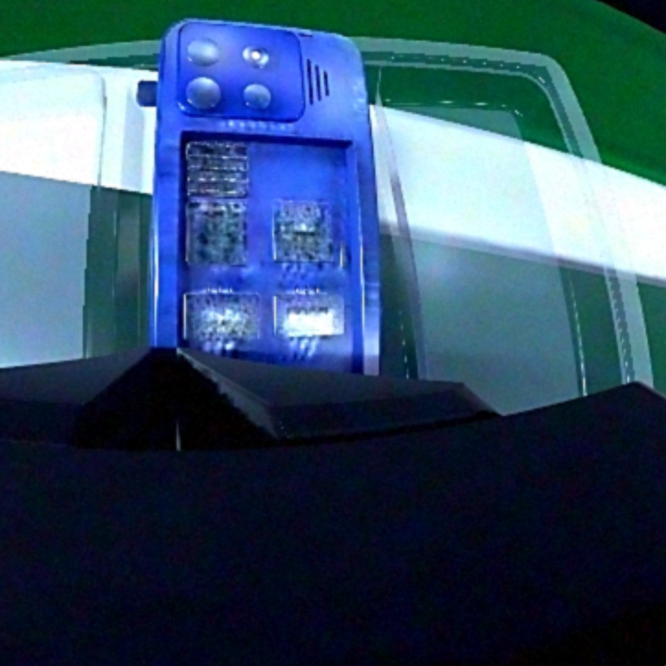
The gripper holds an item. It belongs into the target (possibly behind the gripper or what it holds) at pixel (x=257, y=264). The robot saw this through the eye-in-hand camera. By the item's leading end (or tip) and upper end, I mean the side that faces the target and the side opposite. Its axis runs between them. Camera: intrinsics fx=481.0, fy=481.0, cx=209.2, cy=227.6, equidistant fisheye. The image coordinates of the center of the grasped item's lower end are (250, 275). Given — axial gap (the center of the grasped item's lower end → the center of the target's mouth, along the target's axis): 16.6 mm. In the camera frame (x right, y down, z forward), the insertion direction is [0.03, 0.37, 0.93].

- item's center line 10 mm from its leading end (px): (258, 272)
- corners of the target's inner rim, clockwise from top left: (127, 60), (351, 54), (416, 523), (116, 543)
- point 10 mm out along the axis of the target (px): (259, 253)
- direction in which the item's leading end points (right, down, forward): [-0.12, 0.16, 0.98]
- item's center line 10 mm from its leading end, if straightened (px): (252, 263)
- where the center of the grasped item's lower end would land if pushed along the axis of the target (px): (247, 291)

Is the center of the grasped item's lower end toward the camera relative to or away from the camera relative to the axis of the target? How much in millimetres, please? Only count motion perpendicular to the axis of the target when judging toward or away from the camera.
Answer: 8.7 mm toward

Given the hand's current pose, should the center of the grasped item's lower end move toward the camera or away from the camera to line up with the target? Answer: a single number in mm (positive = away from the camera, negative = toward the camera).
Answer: 8.7

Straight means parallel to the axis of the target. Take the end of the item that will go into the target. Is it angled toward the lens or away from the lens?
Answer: Away from the lens

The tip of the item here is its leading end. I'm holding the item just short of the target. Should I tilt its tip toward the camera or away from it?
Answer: Toward the camera.

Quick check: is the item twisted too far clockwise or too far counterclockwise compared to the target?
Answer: clockwise

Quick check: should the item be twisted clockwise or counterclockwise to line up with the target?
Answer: counterclockwise

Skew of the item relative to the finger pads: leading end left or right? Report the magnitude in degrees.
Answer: 0°
